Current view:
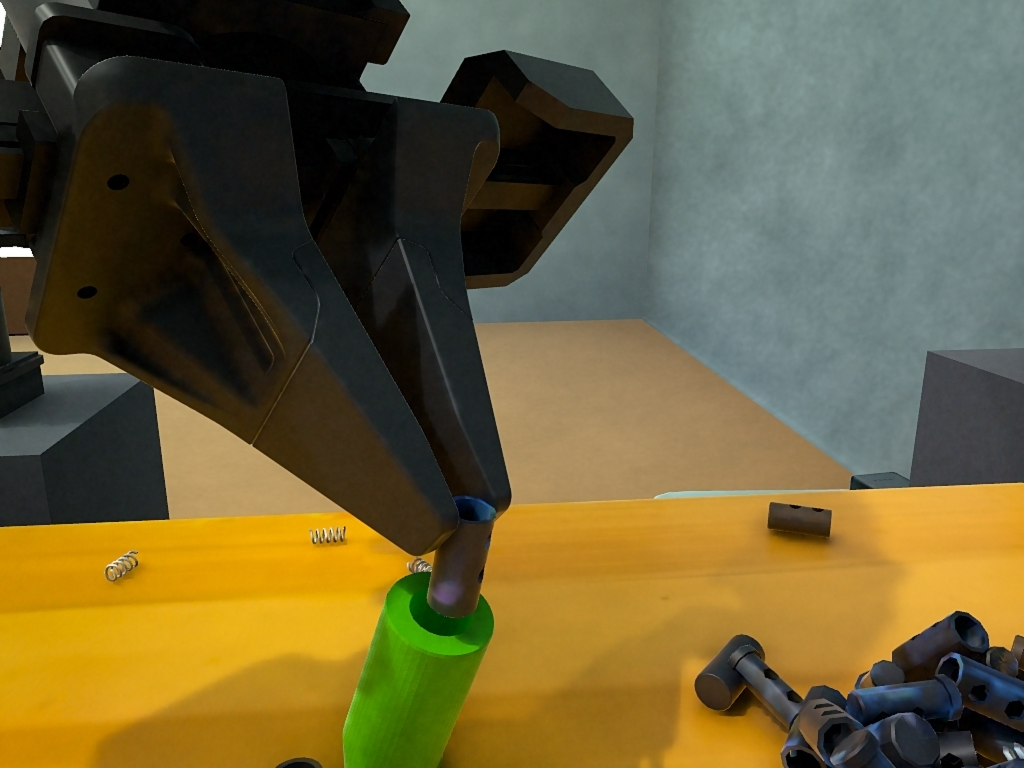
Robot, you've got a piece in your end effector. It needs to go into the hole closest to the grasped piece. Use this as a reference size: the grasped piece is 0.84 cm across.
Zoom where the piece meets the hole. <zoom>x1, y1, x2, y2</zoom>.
<zoom>350, 490, 600, 740</zoom>
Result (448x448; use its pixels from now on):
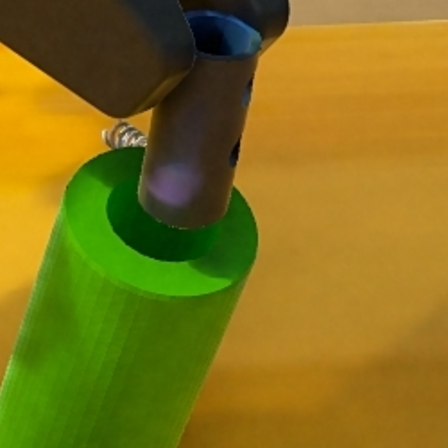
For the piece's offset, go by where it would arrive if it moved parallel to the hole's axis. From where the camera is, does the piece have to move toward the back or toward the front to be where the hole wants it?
back
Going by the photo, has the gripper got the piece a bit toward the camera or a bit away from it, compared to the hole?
A bit toward the camera, 1.4 mm.
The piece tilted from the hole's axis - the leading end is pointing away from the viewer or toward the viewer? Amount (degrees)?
Toward, 5°
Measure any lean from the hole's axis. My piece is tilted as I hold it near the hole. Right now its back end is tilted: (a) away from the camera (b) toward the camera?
a
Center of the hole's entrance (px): (163, 216)
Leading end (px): (182, 201)
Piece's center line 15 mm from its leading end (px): (209, 64)
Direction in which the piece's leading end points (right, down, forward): [-0.18, 0.92, 0.36]
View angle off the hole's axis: 47°
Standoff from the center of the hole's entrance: 3.8 mm
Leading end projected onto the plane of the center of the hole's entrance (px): (171, 231)
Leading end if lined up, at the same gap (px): (174, 187)
